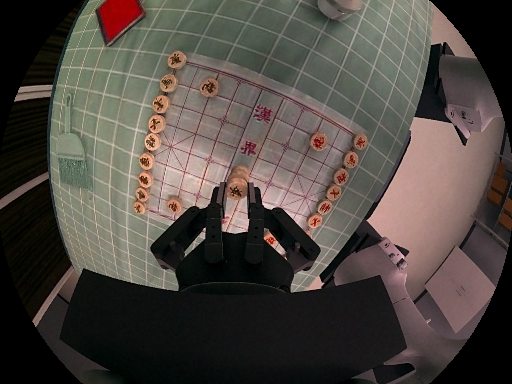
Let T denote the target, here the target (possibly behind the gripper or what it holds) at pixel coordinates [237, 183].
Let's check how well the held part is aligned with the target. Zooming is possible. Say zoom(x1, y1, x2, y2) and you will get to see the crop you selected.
zoom(190, 140, 290, 240)
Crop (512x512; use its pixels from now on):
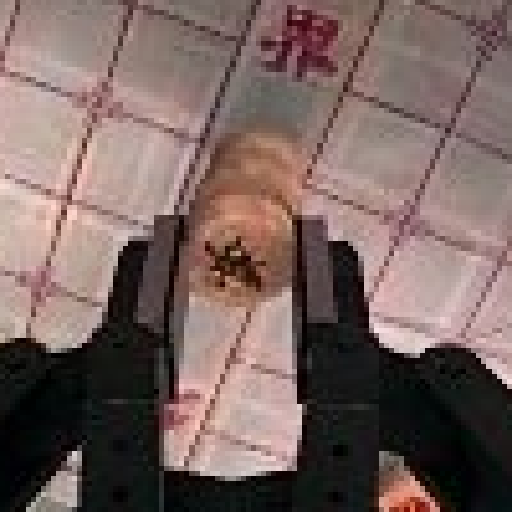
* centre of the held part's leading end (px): (240, 238)
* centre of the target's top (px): (241, 221)
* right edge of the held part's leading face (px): (295, 246)
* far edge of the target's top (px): (231, 270)
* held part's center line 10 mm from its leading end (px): (239, 265)
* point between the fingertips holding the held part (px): (239, 268)
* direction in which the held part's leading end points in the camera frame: [-0.06, -0.60, 0.80]
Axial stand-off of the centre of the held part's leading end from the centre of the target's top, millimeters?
Unclear from this far: about 3 to 25 mm. A closer look would settle it.
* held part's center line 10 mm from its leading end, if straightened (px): (236, 255)
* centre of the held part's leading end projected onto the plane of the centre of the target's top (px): (242, 228)
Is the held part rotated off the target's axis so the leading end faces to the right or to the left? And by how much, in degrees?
Hard to tell from this view: somewhere between 28.0° left and 0.0°. A closer look or another angle would help.
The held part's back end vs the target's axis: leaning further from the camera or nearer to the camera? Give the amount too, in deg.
Hard to tell from this view: probably between 9.0° nearer and 21.0° further. A closer look or another angle would help.
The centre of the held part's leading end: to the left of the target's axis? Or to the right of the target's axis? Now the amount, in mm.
1 mm right
